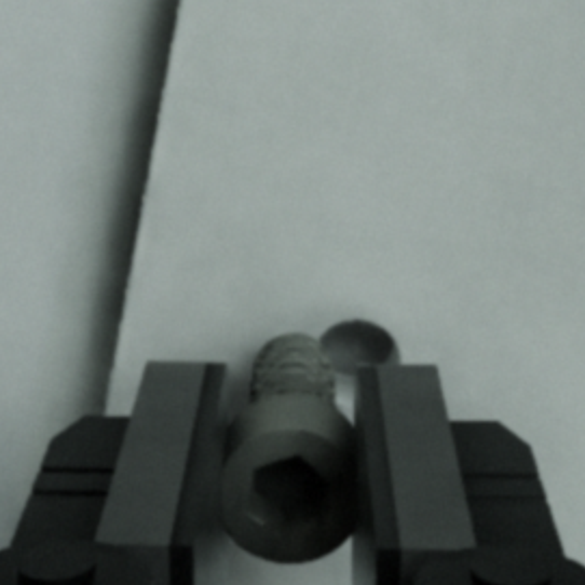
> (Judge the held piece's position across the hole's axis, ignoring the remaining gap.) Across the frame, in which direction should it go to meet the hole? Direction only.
right
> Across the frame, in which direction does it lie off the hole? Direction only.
left
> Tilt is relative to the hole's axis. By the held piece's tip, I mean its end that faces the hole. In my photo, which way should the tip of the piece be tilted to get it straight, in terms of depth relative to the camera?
Away from the camera
